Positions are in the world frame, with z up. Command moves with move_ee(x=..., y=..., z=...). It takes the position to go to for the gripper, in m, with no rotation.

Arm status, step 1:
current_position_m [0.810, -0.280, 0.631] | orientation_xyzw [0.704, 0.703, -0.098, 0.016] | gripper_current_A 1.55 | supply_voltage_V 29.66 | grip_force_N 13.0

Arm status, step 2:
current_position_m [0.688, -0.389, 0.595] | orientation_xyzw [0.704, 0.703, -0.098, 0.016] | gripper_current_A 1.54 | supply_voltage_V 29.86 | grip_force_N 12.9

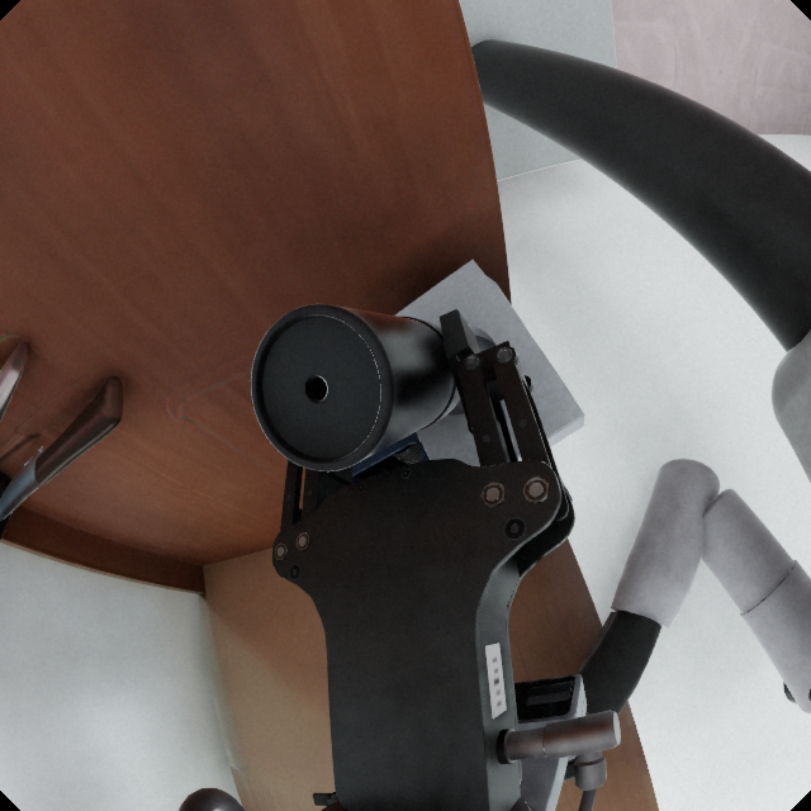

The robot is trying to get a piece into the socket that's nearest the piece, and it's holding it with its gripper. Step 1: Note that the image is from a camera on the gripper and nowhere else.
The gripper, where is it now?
[0.688, -0.389, 0.595]
